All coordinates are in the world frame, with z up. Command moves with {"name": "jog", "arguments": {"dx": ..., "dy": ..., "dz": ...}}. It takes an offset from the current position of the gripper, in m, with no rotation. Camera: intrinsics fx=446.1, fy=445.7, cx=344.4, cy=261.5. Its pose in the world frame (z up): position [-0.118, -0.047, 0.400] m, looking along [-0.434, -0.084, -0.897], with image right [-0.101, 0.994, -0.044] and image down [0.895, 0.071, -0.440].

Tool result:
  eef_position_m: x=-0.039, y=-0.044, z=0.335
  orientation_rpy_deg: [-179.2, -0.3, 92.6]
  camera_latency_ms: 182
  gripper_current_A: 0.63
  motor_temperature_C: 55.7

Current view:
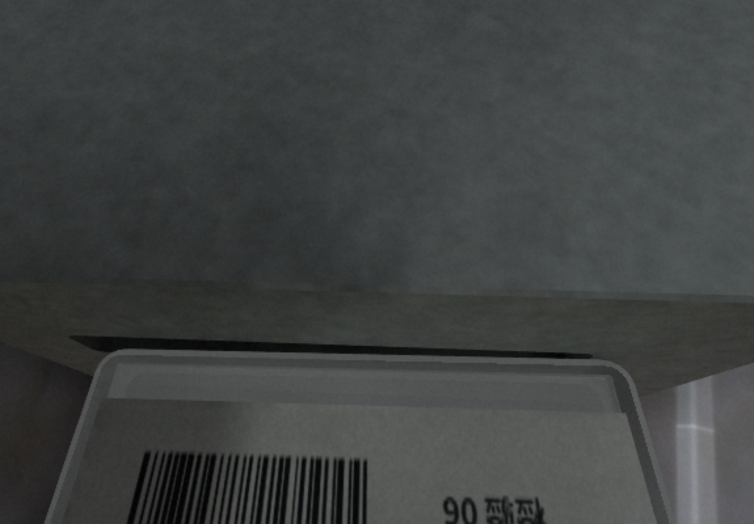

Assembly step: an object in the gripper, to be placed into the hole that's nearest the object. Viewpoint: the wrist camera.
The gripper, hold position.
{"name": "jog", "arguments": {"dx": 0.000, "dy": 0.000, "dz": 0.000}}

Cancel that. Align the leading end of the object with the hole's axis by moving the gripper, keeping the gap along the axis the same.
{"name": "jog", "arguments": {"dx": 0.000, "dy": -0.006, "dz": 0.000}}
